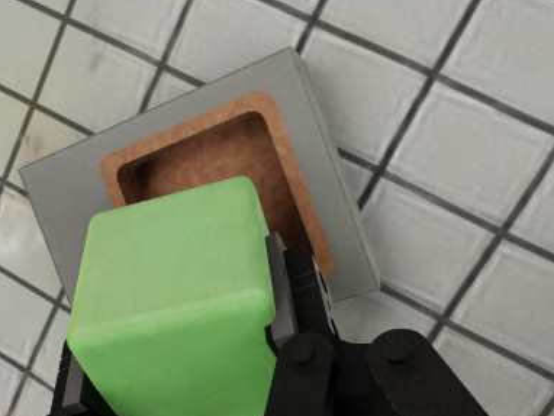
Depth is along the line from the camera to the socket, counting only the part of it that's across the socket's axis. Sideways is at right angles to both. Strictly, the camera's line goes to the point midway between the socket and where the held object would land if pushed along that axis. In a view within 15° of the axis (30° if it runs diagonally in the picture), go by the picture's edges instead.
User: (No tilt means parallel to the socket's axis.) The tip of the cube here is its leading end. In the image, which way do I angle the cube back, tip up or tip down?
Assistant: Tip down

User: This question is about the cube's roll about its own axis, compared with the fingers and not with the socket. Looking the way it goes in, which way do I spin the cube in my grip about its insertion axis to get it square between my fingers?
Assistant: Counterclockwise

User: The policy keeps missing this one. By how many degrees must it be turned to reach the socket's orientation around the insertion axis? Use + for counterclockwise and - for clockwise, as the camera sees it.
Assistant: 8°

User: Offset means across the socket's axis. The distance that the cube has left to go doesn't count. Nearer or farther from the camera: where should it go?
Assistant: nearer

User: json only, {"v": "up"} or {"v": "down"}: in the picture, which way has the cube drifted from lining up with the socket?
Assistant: {"v": "down"}

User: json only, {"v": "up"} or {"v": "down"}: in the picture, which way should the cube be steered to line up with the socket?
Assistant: {"v": "up"}
